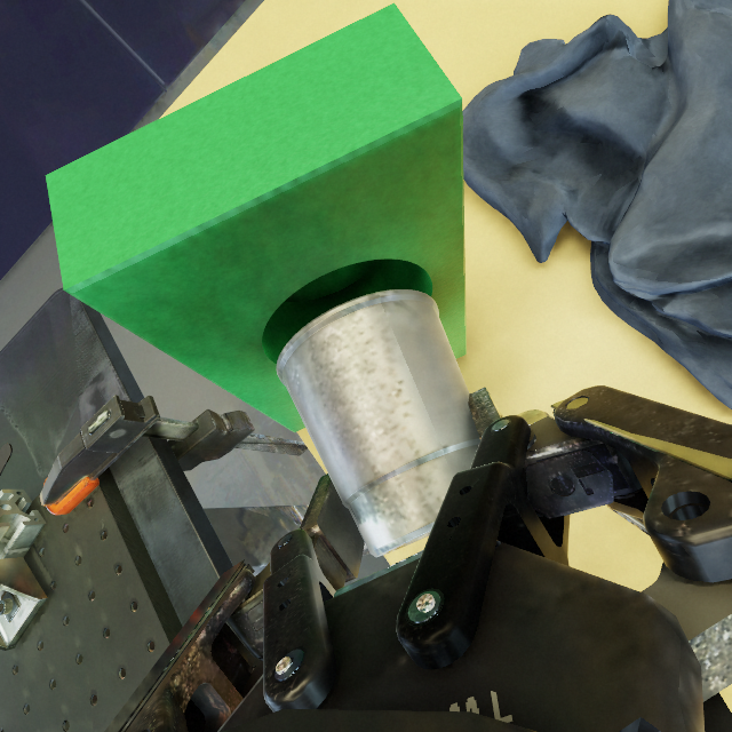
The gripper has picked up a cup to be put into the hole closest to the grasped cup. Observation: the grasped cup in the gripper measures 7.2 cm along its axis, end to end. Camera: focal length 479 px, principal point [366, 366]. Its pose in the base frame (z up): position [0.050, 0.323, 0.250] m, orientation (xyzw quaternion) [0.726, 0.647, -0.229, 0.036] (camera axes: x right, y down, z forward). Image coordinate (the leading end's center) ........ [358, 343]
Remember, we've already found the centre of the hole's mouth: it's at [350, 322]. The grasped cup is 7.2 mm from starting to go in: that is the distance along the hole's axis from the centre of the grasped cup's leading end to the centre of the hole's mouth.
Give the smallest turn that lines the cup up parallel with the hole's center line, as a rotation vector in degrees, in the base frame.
[0, -1, 0]
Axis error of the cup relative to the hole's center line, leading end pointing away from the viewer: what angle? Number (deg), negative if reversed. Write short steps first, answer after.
If it were straight, the cup would be seen about 64° from end-on
It's seen about 66° from end-on
Its back end leans 66 - 64 = 2° away from the viewer, so its leading end points toward the viewer
=> -2
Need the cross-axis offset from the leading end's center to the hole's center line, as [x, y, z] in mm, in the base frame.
[-0.5, 1.4, 4.5]
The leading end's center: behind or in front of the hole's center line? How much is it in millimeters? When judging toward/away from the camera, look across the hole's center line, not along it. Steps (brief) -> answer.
Leading end at [358, 343], hole at [350, 322]
Gap along the axis ≈ 7.2 mm
Pushed straight in, it lands at [351, 328]
Its miss has a component of 5.9 px away from the viewer
Scale that way ≈ 1.25 px/mm
Offset = 5.9 / 1.25 = 4.7 mm
=> Behind, 4.7 mm
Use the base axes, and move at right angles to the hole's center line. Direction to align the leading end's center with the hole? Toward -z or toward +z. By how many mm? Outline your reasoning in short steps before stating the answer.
Move to the right ≈ 0.4 mm, along [-0.33, 0.91, -0.24]
Move away from the viewer ≈ -4.7 mm, along [0.08, -0.23, -0.97]
z: 0.4 × -0.24 + -4.7 × -0.97 = 4.5 mm
=> +z, 4.5 mm
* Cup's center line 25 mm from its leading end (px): [385, 401]
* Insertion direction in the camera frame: [-0.37, -0.84, 0.39]
